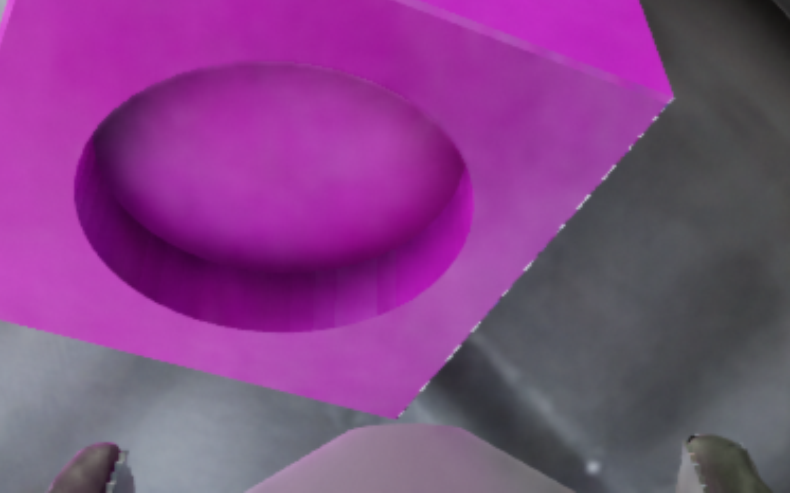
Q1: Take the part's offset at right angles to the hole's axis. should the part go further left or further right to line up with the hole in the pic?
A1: further left

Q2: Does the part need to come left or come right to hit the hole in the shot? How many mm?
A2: Left, 13.9 mm

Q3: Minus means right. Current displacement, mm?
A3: -13.9 mm

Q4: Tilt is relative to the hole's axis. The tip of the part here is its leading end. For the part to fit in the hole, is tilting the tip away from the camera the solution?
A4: Yes

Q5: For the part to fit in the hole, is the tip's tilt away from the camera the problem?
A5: No

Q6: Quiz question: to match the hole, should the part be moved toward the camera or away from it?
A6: Toward it
